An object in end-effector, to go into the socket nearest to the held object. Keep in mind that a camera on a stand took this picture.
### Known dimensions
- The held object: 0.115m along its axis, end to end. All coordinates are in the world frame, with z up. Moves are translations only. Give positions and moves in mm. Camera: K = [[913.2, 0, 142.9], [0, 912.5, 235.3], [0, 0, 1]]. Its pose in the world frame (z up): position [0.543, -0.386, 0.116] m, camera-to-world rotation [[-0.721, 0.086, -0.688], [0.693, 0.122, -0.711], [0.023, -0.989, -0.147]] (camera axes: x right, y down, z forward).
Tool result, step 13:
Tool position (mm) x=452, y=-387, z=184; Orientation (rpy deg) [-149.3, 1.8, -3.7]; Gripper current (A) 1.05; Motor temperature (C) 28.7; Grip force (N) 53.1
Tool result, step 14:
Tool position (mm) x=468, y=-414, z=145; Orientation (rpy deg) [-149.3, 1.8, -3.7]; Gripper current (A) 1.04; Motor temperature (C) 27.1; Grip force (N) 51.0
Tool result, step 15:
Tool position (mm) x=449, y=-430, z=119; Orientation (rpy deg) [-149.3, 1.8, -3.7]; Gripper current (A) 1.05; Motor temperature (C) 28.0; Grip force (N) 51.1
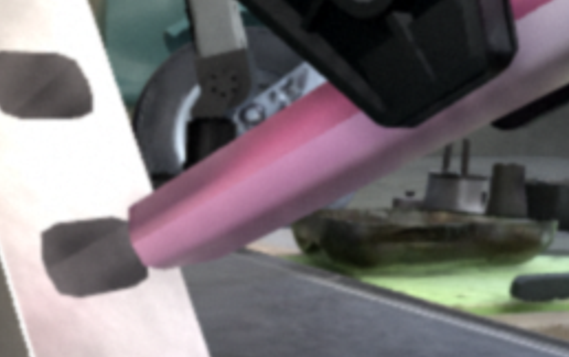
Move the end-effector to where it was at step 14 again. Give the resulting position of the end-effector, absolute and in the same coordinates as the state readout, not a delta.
x=468, y=-414, z=145

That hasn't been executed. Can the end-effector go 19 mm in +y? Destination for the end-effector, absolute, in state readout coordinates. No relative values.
x=449, y=-411, z=119

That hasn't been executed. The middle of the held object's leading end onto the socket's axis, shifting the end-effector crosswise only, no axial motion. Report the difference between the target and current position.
x=2, y=-1, z=2
